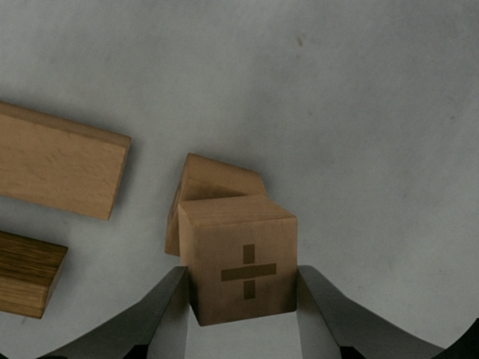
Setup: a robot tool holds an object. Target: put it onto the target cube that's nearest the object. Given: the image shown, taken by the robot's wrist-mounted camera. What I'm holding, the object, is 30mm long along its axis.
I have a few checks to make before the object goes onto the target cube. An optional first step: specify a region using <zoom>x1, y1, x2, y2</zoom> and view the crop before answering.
<zoom>90, 139, 310, 359</zoom>
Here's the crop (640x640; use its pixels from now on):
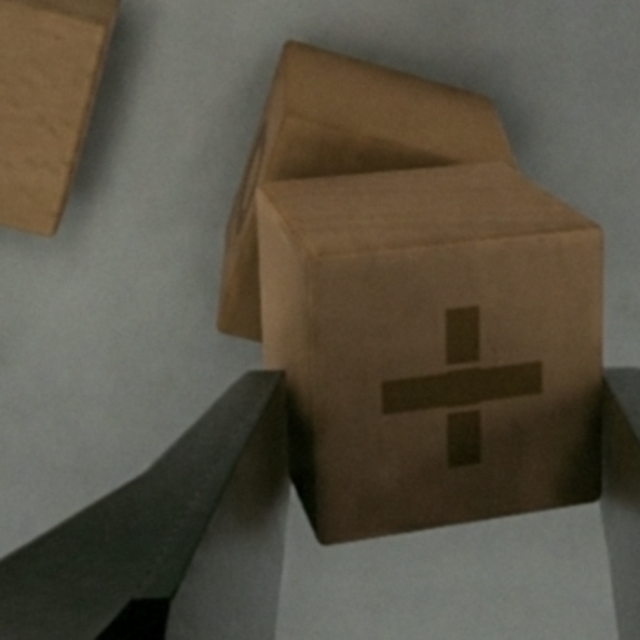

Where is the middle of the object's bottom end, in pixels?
[386, 292]

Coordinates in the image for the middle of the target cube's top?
[369, 258]

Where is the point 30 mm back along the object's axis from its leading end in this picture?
[463, 386]

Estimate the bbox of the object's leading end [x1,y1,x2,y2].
[254, 159, 506, 427]

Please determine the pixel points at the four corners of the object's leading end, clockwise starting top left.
[254, 181], [505, 159], [506, 395], [265, 427]

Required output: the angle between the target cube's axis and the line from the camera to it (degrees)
27°

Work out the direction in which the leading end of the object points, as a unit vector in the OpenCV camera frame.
[-0.29, -0.19, 0.94]

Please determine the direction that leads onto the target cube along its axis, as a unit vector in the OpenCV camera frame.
[-0.10, -0.36, 0.93]

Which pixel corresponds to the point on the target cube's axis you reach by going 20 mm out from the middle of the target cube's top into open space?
[378, 342]

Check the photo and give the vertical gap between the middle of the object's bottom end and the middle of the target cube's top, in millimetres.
5 mm

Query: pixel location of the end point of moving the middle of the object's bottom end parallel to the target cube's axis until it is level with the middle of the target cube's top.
[383, 272]

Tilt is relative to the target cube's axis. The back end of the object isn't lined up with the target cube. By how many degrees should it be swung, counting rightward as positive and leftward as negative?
-12°

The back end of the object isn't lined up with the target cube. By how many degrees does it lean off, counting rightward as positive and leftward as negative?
+12°

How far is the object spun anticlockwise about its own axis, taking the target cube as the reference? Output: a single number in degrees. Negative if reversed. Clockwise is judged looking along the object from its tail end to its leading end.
18

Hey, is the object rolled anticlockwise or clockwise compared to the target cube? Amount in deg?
Anticlockwise, 18°

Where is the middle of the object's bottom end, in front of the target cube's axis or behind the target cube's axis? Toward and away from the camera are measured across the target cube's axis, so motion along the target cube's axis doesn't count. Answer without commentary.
Behind

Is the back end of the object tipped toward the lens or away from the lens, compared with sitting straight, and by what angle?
Toward the lens, 8°

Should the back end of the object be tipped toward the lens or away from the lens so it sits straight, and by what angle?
Away from the lens, 8°
